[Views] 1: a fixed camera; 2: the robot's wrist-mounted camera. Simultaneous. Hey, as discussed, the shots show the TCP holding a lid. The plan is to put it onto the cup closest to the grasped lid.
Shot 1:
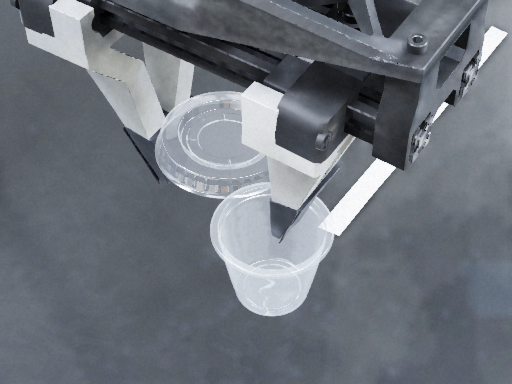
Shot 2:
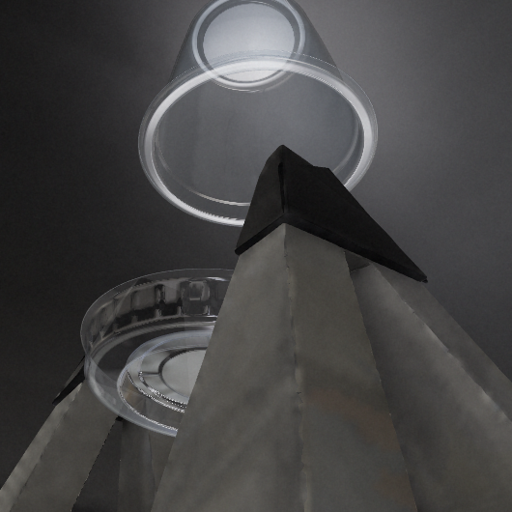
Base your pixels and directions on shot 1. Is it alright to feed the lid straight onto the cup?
No. Swing the lid's back end 2 degrees left and 3 degrees closer to the camera, pivoting on its leading end. Shift the lid 15.3 mm right and 7.0 mm closer to the camera. Then push it straight on.
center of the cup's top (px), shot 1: [272, 226]
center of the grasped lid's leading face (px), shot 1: [226, 149]
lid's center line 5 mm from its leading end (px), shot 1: [226, 137]
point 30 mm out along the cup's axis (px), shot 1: [272, 167]
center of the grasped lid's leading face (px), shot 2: [217, 352]
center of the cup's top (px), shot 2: [255, 155]
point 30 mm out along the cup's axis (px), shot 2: [265, 294]
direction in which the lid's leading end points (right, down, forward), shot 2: [0.10, -0.74, 0.66]
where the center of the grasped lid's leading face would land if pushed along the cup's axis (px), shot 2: [216, 209]
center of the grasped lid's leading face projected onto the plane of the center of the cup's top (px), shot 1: [228, 211]
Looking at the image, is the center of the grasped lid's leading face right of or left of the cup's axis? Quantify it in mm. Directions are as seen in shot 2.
7.9 mm left
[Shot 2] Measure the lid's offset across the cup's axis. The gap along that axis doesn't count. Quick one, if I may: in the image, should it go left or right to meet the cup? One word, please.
right
